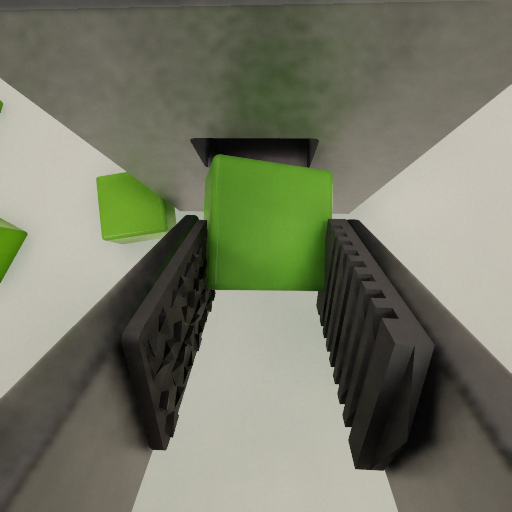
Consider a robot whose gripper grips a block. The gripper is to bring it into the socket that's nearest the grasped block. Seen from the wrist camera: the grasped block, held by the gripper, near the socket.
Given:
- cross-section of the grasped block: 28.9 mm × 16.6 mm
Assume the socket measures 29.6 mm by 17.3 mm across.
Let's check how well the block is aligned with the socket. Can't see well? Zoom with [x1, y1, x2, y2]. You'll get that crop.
[110, 70, 420, 380]
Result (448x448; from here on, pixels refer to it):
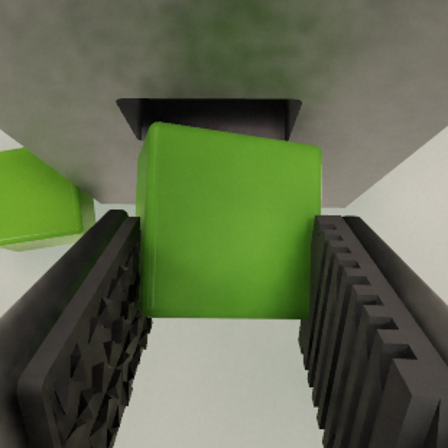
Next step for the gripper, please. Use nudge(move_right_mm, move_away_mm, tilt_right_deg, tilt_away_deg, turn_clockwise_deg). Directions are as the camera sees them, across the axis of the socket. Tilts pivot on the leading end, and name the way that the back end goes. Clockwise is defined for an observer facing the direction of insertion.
nudge(-3.0, 0.7, 0, -1, -19)
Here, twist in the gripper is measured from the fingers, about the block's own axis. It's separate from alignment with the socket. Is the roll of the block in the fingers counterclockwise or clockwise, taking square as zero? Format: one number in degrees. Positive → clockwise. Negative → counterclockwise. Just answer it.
19
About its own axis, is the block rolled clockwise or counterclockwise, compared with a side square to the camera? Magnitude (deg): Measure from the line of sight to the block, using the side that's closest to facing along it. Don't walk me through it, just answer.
Clockwise, 18°
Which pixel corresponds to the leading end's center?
(226, 148)
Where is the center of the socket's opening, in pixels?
(210, 122)
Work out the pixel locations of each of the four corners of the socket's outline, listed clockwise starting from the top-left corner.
(113, 98), (303, 99), (287, 142), (138, 141)
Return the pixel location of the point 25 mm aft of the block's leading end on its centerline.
(221, 293)
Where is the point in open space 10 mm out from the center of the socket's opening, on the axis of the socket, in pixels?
(208, 178)
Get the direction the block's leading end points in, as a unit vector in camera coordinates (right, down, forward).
[0.03, -1.00, 0.05]
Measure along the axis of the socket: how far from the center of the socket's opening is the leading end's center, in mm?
4.9 mm
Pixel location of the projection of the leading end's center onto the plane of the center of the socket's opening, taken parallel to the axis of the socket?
(227, 121)
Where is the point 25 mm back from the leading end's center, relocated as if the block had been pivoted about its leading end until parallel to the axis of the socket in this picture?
(222, 293)
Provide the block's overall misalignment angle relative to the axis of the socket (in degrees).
1°
